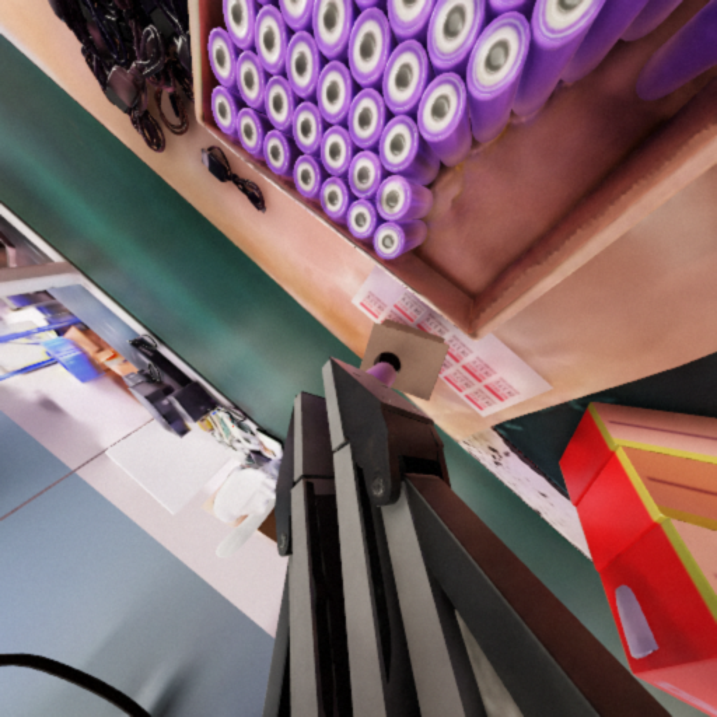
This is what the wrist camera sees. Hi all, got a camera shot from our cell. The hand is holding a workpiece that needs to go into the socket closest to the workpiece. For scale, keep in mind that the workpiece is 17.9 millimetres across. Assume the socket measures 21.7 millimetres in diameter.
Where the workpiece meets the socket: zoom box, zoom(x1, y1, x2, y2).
zoom(300, 320, 450, 470)
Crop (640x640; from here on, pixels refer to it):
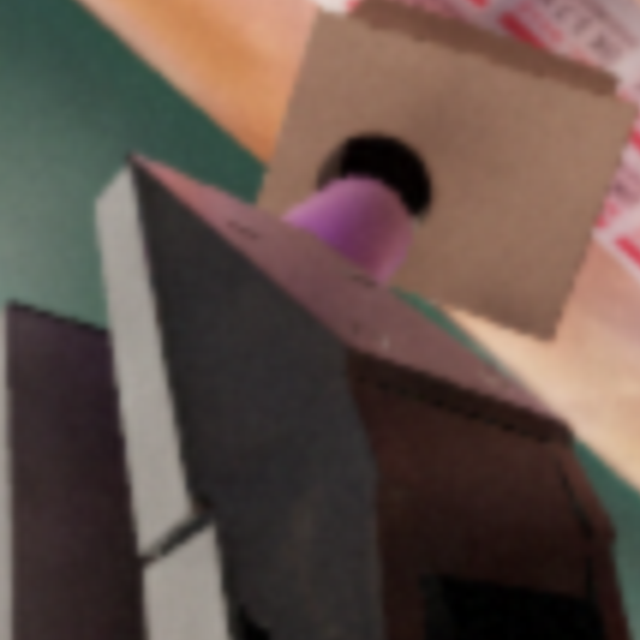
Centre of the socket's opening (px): [372, 191]
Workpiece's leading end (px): [361, 227]
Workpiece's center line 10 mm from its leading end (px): [344, 242]
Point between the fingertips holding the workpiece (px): [154, 299]
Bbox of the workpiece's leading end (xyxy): [312, 176, 413, 277]
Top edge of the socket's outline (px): [373, 133]
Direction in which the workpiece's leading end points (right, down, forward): [0.39, -0.19, 0.90]
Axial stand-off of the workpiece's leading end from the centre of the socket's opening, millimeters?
Hard to tell from nearly end-on: roughly 2 to 20 mm. A side view would help.
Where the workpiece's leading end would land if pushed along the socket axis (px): [372, 213]
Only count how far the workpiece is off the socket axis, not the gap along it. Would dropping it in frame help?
No
